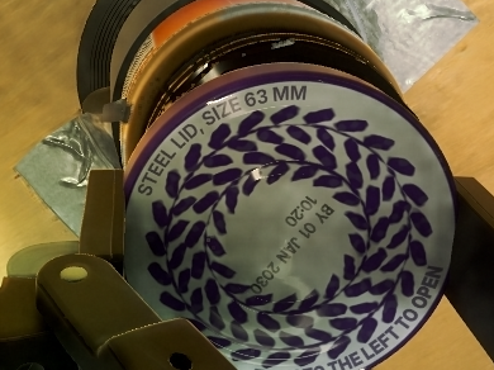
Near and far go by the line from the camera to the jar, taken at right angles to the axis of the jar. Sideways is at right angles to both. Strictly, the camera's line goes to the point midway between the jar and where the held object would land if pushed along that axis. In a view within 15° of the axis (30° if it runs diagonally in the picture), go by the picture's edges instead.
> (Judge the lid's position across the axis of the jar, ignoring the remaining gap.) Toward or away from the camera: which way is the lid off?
Away from the camera
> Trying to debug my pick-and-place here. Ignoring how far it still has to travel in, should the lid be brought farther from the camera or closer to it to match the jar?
Closer
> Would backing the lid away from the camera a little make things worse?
Yes
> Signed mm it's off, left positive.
5.1 mm
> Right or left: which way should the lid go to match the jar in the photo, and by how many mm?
Right, 5.1 mm
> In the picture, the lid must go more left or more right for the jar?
More right
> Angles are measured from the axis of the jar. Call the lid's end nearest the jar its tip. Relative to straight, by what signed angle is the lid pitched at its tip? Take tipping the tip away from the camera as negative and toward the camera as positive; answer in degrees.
+4.1°
